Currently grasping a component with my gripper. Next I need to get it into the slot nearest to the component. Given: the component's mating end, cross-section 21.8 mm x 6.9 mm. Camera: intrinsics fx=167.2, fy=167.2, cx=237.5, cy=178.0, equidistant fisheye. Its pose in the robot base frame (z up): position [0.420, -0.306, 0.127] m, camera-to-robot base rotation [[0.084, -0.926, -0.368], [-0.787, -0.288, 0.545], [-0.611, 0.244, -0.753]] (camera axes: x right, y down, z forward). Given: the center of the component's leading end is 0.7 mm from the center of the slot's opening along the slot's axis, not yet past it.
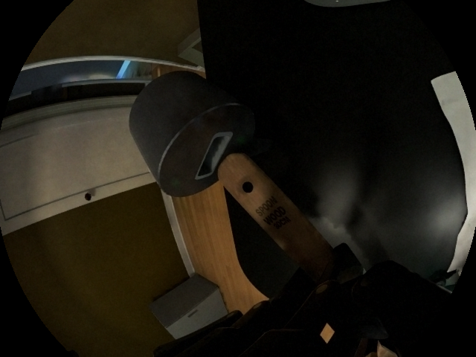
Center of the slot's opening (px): (212, 157)
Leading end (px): (225, 160)
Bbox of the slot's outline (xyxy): [196, 135, 230, 177]
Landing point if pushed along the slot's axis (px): (224, 159)
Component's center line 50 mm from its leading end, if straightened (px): (287, 224)
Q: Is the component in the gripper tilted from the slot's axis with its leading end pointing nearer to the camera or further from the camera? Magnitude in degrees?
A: Nearer, 6°
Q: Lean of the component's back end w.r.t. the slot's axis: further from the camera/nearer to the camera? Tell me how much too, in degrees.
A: Further, 6°
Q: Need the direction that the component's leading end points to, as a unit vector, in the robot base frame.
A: [0.53, 0.84, 0.07]
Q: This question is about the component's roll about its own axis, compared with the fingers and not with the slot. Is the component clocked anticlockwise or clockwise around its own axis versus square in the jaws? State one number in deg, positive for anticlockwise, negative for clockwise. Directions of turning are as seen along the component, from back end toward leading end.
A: -14
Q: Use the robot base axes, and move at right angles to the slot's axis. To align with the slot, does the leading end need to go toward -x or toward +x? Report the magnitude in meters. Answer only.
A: +x, 0.0036 m
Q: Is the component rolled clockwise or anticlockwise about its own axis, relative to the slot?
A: Clockwise
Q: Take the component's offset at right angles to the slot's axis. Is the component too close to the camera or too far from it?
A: Too far
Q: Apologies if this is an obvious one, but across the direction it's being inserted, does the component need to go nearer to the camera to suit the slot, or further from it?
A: nearer
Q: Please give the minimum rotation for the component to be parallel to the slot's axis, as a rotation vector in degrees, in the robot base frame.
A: [-4, 2, 4]
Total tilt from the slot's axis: 6°
